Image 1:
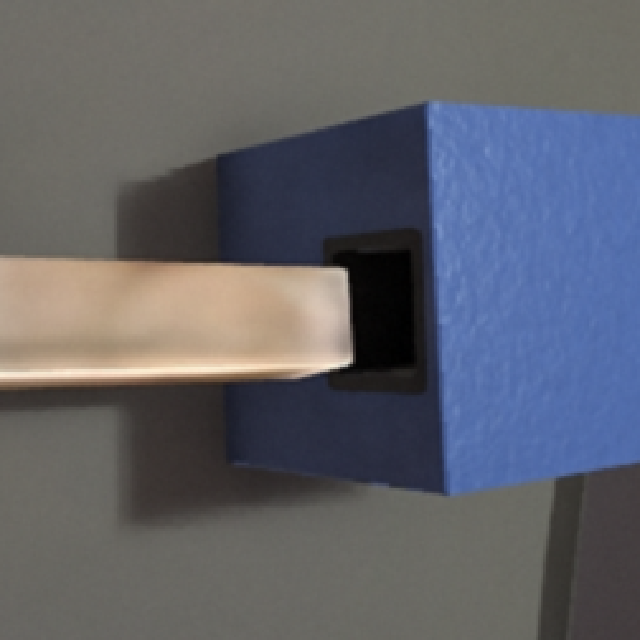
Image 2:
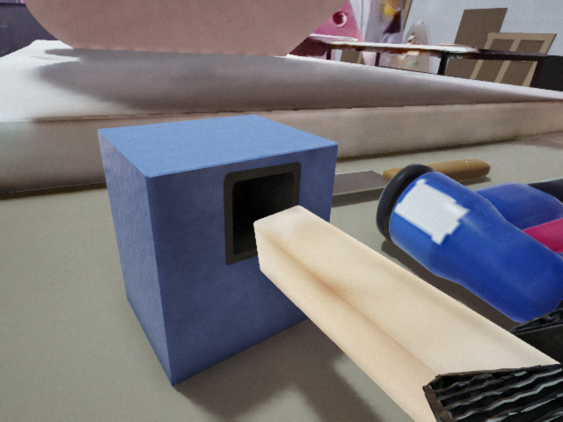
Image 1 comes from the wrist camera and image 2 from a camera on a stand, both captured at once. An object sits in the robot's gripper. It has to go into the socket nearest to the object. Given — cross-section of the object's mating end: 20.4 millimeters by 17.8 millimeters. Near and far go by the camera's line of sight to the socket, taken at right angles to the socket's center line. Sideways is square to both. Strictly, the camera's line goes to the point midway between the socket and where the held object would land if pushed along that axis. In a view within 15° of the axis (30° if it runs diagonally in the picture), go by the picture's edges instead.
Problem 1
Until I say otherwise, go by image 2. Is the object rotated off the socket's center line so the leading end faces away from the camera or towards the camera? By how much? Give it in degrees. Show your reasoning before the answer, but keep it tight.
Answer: Leading end at [278, 236]
50 mm back along its center line: [397, 334]
If it were straight, that would be at [406, 329]
The difference has a component of 3.5 px towards the camera
At about 1.75 px/mm, that's 3.5 / 1.75 = 2.0 mm
Its back end leans asin(2.0 / 50) = 2° that way, so its leading end points away from the camera
Answer: away, 2°
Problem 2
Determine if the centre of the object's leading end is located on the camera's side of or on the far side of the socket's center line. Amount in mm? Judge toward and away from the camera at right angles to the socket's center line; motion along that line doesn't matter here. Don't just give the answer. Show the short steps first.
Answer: Image 2: leading end at [278, 236], socket at [264, 212]
Image 1: leading end at [324, 324], socket at [372, 311]
Let g be the gap along the axis, d the offset away from image 2's camera, and s the offset downward in image 2
s ≈ 3.6 mm
In image 2 it looks 8.4 mm out along the axis: 0.67 g + 0.74 d - 0.02 s = 8.4
In image 1 it looks 1.7 mm across the axis (down is positive): 0.73 d - 0.68 s = 1.7
Solving: g = 6.4 mm, d = 5.7 mm
Answer: far side, 5.7 mm
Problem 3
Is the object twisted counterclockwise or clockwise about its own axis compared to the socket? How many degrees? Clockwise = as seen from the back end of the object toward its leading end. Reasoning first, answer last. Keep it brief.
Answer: Across its leading end, its midline runs from [255, 246] to [300, 227]
Matched to the socket, that would run from [255, 243] to [300, 230]
So it's rolled about 9° counterclockwise
Answer: counterclockwise, 9°
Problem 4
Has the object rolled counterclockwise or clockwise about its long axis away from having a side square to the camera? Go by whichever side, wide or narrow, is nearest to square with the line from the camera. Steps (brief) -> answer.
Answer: Across its leading end, its midline runs from [255, 246] to [300, 227]
Square to the camera, that would run from [261, 257] to [295, 216]
So it's rolled about 35° clockwise
Answer: clockwise
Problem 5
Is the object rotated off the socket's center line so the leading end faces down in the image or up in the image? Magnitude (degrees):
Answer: up, 2°
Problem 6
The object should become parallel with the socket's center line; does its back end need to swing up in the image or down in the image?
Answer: up
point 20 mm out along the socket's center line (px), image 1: [277, 317]
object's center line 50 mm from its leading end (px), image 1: [59, 323]
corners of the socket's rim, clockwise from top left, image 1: [330, 252], [411, 243], [417, 377], [335, 375]
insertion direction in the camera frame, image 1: [0.79, 0.03, 0.62]
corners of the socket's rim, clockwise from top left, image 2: [232, 182], [294, 169], [290, 237], [233, 256]
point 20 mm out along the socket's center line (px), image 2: [302, 238]
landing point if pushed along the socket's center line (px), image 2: [268, 228]
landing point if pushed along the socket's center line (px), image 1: [352, 322]
